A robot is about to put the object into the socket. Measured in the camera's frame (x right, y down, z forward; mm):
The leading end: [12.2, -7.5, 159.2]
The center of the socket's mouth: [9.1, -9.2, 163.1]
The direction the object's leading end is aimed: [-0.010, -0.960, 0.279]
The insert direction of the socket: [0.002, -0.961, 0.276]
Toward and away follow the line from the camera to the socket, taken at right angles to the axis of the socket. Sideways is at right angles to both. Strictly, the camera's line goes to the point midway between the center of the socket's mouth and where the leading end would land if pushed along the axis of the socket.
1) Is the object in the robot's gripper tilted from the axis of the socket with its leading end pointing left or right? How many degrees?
left, 0.7°
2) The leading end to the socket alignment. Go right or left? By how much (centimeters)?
left, 0.33 cm
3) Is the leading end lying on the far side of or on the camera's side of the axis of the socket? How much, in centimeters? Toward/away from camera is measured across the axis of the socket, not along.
camera's side, 0.31 cm
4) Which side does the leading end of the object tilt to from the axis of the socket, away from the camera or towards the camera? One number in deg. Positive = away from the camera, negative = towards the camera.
0.2
